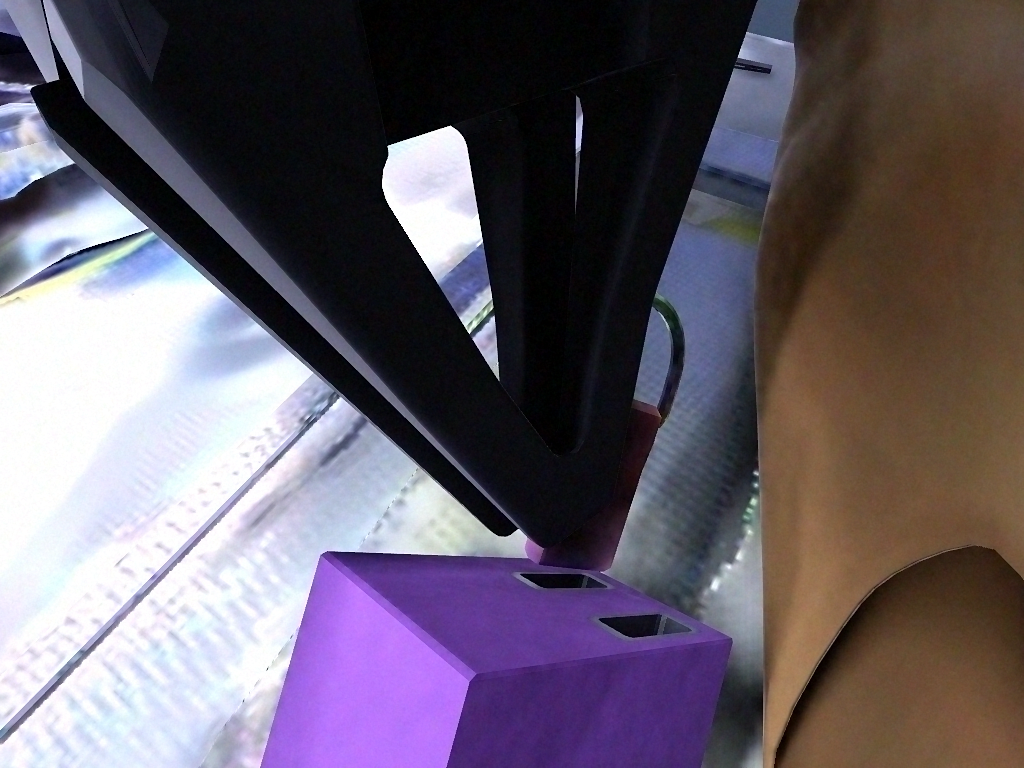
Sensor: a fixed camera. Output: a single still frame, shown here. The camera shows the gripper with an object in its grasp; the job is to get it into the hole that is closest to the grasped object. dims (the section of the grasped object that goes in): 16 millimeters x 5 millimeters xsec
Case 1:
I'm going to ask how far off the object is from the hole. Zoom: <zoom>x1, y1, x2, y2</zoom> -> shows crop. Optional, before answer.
<zoom>480, 460, 630, 610</zoom>
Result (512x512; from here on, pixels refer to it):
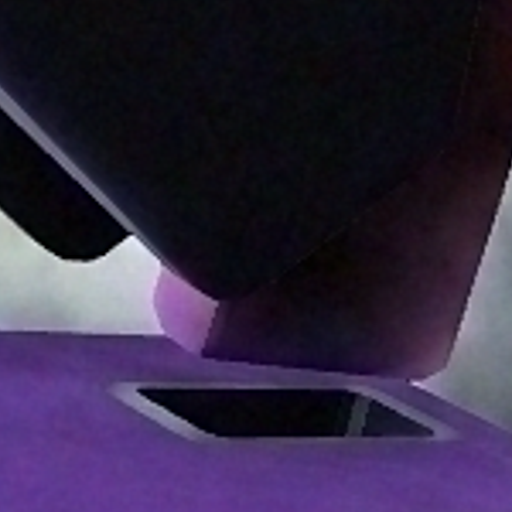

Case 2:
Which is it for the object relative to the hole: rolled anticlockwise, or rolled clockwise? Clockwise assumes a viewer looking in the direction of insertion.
Clockwise

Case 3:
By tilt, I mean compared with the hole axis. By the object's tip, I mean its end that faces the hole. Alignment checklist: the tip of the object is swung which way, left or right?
left

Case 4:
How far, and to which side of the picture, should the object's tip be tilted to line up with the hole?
3° to the right

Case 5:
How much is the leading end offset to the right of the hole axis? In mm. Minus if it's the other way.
-0.5

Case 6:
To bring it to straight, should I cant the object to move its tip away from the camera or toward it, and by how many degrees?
Tip toward the camera, 2°

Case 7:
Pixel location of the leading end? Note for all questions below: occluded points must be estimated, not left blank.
(296, 354)

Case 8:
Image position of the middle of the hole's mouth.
(291, 412)

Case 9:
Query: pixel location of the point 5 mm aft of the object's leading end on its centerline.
(328, 255)

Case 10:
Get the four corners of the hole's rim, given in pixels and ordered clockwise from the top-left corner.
(127, 387), (355, 390), (444, 435), (216, 438)

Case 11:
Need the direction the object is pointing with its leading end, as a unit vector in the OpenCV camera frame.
[-0.31, 0.95, 0.01]

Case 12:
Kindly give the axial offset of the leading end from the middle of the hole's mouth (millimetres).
2.7 mm

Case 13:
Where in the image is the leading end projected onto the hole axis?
(306, 357)

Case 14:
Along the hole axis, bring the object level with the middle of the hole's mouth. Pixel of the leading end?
(281, 409)

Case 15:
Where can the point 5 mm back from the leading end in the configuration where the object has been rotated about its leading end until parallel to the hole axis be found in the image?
(323, 253)
